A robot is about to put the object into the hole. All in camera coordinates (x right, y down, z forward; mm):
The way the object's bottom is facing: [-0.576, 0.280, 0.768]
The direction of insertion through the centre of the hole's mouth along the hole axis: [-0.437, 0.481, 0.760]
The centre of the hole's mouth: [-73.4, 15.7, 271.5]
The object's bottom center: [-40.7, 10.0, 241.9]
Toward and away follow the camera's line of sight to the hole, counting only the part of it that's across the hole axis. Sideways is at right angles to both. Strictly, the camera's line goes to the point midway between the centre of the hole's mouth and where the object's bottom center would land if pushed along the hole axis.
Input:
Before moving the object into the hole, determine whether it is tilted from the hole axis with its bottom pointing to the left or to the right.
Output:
left
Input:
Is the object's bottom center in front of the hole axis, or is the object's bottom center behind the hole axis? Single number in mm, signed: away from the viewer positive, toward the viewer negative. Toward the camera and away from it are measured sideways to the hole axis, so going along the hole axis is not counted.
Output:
-4.4
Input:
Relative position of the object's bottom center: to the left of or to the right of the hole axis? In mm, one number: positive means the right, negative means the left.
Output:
19.9
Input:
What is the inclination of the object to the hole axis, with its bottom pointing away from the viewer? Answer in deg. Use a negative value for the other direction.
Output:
6
